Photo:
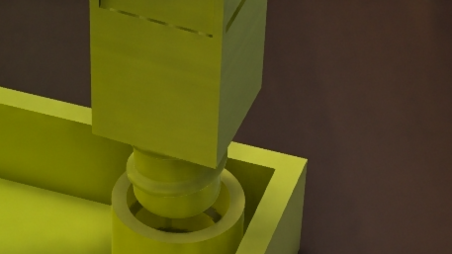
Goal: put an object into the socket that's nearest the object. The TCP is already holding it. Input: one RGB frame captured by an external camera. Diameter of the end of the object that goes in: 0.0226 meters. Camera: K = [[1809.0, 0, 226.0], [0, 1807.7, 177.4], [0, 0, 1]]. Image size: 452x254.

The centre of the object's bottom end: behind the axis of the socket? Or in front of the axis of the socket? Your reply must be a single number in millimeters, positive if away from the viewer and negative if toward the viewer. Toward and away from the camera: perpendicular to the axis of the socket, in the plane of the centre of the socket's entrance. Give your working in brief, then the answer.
Lower end at (176, 189), socket at (178, 198)
Gap along the axis ≈ 3.0 mm
Pushed straight in, it lands at (176, 198)
Its miss has a component of 0.7 px toward the viewer
Scale that way ≈ 2.76 px/mm
Offset = 0.7 / 2.76 = 0.3 mm
Final answer: -0.3
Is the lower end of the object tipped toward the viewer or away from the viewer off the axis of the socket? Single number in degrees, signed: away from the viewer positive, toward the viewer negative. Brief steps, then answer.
If it were straight, the object would be seen about 49° from end-on
It's seen about 46° from end-on
Its top leans 49 - 46 = 3° toward the viewer, so its lower end points away from the viewer
Final answer: +3
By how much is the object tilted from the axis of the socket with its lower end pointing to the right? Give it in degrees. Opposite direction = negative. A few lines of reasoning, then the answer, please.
Lower end at (176, 189)
50 mm back along its center line: (181, 25)
If it were straight, that would be at (181, 17)
The difference has a component of 0.4 px to the left
At about 4.57 px/mm, that's 0.4 / 4.57 = 0.1 mm
Its top leans asin(0.1 / 50) = 0° that way
Final answer: 0
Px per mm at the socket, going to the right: 4.2
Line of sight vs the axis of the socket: 49°
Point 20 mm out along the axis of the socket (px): (180, 133)
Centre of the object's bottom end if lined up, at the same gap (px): (178, 188)
